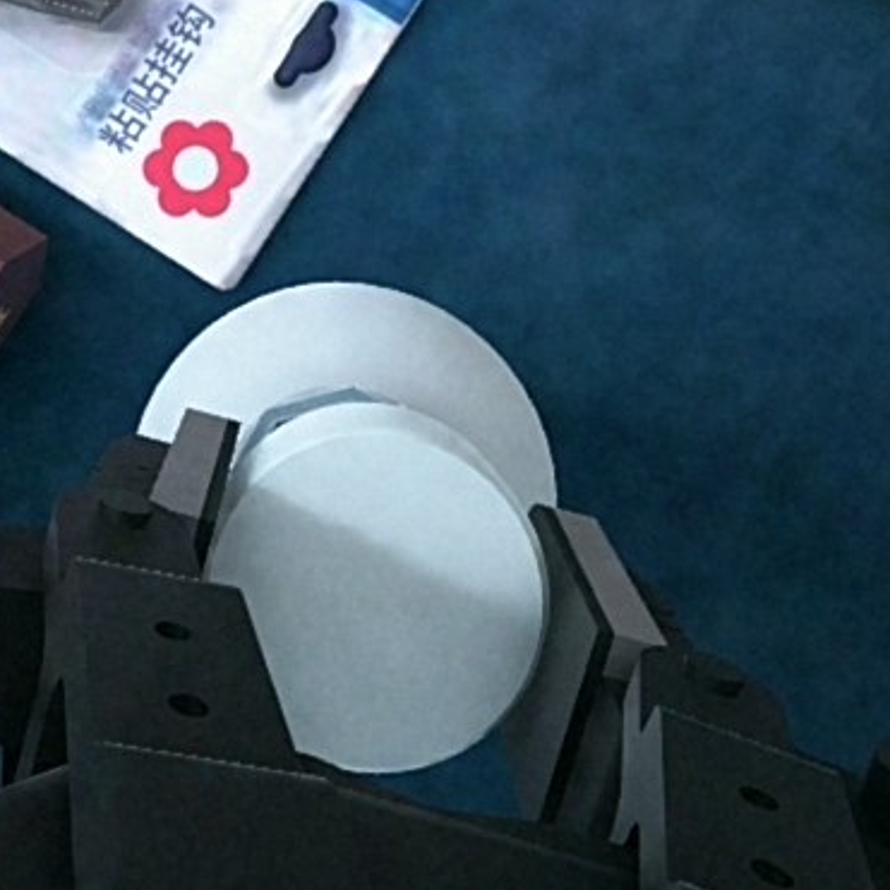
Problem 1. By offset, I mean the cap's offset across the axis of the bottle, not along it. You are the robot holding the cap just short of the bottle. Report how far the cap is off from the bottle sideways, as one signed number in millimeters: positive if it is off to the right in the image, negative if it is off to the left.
+3 mm
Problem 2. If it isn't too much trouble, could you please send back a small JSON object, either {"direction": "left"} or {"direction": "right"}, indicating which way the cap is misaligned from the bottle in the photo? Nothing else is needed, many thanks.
{"direction": "right"}
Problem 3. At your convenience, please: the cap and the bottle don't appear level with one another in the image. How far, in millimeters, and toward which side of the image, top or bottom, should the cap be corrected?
Toward the top, 5 mm
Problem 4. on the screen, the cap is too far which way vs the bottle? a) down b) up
a
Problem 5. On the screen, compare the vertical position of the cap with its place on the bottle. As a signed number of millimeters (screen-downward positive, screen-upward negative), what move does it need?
-5 mm
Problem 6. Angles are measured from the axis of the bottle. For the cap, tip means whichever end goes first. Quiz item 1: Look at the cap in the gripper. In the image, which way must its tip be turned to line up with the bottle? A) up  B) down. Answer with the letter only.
B
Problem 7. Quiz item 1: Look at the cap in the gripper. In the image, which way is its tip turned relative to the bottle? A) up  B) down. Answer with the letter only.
A
